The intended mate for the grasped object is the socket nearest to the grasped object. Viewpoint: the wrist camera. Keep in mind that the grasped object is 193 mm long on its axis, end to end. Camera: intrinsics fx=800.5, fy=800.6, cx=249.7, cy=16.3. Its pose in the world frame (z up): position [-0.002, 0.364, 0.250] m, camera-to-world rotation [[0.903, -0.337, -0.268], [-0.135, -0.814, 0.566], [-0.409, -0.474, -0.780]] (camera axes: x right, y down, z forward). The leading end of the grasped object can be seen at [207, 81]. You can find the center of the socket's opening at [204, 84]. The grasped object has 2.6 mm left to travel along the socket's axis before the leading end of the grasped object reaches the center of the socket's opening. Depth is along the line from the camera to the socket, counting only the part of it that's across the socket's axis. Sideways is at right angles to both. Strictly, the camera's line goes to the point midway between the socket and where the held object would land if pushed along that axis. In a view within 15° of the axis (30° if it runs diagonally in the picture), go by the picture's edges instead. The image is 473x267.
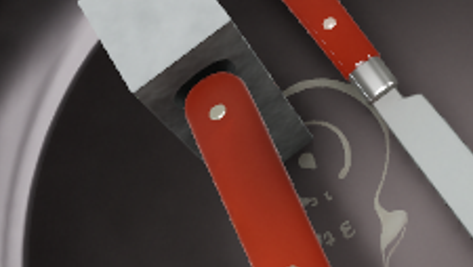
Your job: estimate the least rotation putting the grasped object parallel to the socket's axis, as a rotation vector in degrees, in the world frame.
[7, 3, 6]
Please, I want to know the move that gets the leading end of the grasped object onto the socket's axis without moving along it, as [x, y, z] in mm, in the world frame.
[-1.4, -0.6, -3.5]
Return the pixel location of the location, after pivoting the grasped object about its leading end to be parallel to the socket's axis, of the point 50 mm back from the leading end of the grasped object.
[305, 222]
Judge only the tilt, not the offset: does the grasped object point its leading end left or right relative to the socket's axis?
Right
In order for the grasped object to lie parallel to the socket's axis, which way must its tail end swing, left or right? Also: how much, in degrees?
Right, 7 deg
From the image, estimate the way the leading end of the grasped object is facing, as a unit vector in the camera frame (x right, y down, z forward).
[-0.34, -0.60, 0.72]
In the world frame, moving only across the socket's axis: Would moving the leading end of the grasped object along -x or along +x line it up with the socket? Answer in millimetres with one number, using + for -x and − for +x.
1.4
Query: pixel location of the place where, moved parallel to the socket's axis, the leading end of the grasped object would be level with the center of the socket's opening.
[202, 75]
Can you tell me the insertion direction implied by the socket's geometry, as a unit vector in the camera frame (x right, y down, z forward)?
[-0.49, -0.61, 0.63]
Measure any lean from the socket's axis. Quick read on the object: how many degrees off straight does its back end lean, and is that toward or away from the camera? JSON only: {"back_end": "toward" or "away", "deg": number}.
{"back_end": "toward", "deg": 7}
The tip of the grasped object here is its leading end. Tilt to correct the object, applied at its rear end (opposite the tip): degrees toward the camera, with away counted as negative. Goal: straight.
-7°
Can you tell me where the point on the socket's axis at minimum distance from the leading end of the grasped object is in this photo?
[208, 90]
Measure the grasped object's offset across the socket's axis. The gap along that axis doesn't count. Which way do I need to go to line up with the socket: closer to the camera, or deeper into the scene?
Deeper into the scene.
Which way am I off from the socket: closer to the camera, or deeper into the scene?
Closer to the camera.
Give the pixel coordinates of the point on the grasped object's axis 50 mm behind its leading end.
[274, 226]
